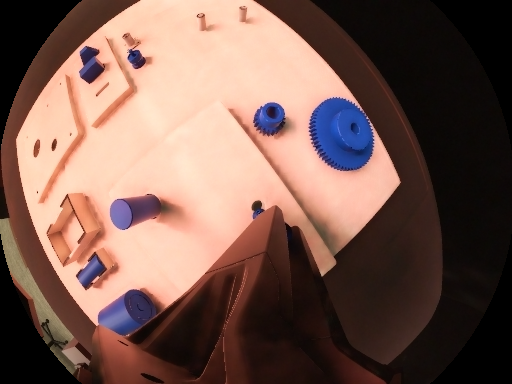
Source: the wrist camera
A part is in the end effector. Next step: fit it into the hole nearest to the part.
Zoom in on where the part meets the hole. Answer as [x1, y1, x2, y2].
[200, 150, 300, 250]
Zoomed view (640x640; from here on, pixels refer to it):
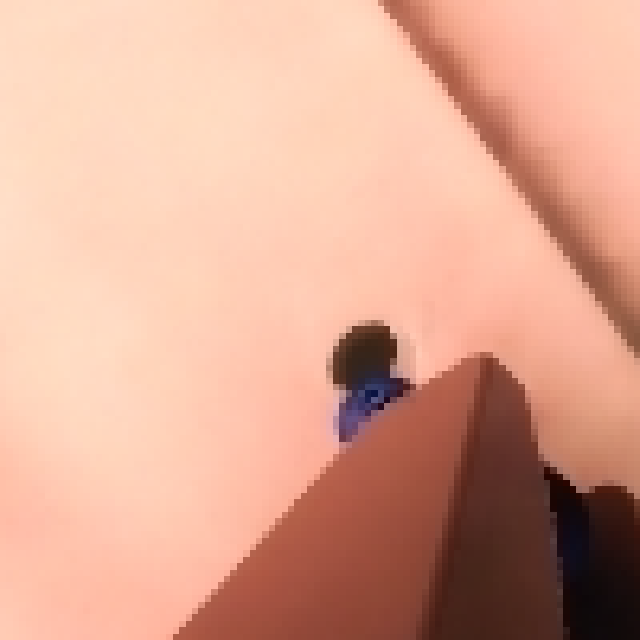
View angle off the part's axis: 27°
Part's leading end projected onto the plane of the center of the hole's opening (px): x=359, y=392
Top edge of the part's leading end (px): x=382, y=370
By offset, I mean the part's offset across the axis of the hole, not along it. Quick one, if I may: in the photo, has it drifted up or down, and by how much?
Down, 2.5 mm
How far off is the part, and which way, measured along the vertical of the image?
2.5 mm toward the bottom
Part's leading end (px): x=379, y=415
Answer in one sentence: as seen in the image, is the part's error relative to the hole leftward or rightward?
Its error is leftward.
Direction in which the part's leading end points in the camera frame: [-0.29, -0.21, 0.93]
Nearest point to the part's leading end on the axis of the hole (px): x=397, y=387
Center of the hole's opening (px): x=375, y=367
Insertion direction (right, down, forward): [-0.12, -0.04, 0.99]
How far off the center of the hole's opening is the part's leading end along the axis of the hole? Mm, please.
Unclear when looking along the axis: about 10 to 22 mm. A side view would settle it.
